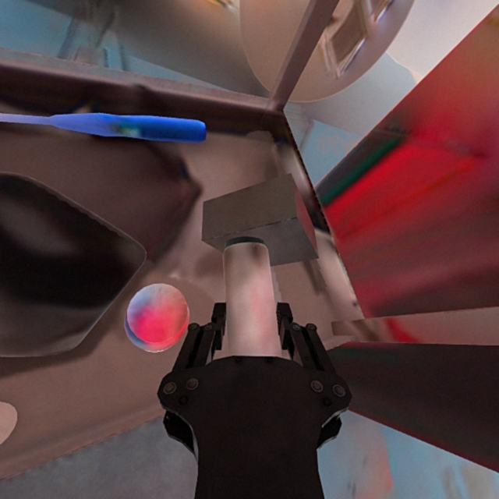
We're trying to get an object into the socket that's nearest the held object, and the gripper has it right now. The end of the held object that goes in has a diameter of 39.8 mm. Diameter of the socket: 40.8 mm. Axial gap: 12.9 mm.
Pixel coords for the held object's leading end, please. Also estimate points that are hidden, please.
[245, 248]
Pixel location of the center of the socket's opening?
[244, 245]
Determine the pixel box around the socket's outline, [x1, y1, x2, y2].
[224, 236, 265, 252]
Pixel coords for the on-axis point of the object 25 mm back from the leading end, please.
[247, 277]
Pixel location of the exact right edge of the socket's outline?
[265, 244]
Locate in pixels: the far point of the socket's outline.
[245, 252]
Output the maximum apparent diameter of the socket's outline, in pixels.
41
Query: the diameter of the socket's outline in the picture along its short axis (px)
16
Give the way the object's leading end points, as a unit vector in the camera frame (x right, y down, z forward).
[-0.10, -0.95, 0.28]
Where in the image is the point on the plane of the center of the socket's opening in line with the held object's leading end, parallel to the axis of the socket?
[244, 235]
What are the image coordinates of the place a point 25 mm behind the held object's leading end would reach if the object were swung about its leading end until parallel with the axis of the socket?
[246, 277]
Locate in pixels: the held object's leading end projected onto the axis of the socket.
[245, 257]
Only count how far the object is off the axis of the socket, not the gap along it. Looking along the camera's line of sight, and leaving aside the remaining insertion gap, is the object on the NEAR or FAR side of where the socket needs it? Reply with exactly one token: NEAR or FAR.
NEAR
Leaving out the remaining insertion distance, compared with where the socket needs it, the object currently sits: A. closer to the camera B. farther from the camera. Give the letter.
A
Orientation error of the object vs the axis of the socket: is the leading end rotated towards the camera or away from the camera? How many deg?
5° towards
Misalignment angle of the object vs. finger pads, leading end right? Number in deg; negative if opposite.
-6
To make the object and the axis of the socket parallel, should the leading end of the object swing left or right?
right
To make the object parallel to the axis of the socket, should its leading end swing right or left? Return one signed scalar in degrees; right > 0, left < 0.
3
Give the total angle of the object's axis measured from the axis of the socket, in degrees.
6
